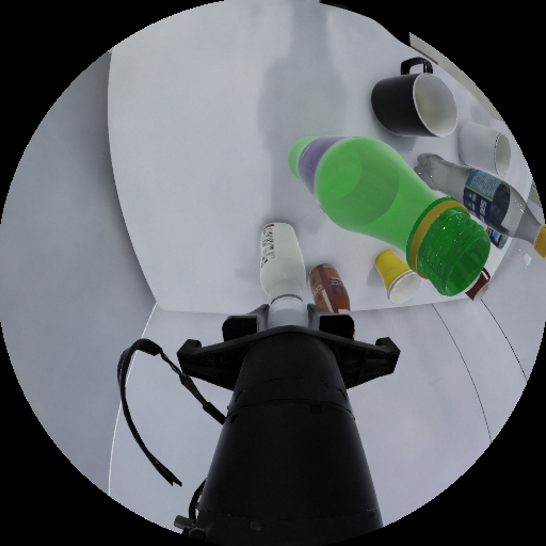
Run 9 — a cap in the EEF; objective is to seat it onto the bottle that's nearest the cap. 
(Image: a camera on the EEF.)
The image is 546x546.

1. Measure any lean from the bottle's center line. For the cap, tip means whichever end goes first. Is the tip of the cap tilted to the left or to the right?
The tip is tilted to the right.
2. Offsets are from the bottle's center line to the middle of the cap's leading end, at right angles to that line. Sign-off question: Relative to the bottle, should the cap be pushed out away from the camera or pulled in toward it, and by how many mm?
In toward the camera, 3.7 mm
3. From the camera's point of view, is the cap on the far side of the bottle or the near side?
The far side
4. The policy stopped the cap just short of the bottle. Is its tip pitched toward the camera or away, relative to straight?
Its tip is pitched away from the camera.
